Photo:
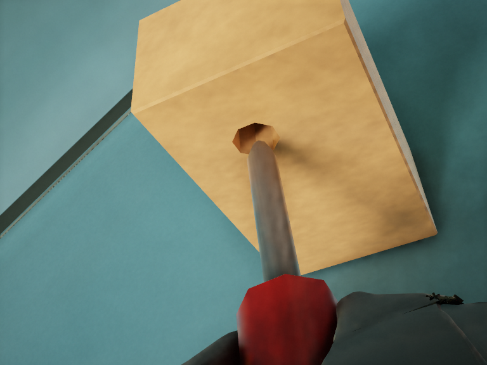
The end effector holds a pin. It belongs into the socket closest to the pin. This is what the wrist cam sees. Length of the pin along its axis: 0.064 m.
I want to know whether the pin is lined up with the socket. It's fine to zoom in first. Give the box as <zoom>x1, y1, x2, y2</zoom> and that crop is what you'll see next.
<zoom>160, 110, 390, 340</zoom>
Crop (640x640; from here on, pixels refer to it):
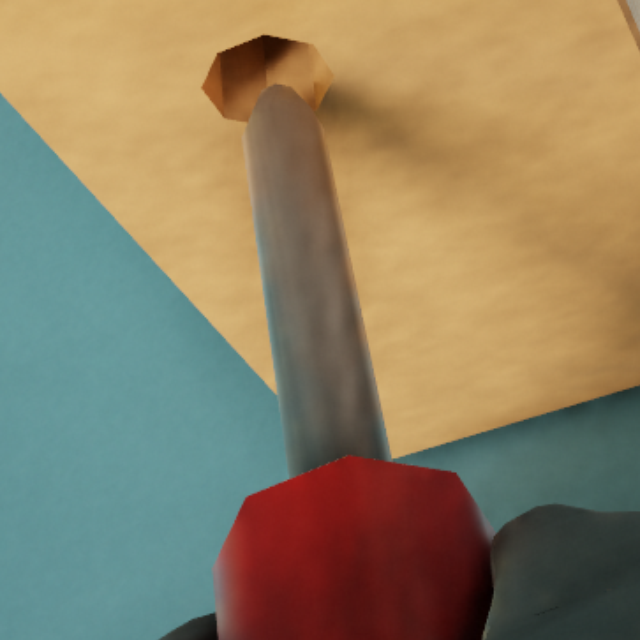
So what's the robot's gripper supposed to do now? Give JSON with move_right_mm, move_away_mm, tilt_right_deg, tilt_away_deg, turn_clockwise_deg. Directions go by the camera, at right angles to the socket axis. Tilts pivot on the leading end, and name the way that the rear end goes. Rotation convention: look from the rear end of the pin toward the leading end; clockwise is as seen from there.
{"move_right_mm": -0.5, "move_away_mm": 0.0, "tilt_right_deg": -2, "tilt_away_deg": 11, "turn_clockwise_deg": 0}
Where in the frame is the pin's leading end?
[276, 97]
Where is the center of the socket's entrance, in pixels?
[267, 82]
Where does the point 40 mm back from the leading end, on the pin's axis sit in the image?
[359, 579]
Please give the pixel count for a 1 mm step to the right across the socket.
14.7
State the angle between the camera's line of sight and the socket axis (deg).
46 degrees
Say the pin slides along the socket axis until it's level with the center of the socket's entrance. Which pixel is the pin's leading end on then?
[275, 81]
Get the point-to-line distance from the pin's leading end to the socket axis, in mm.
0.5 mm
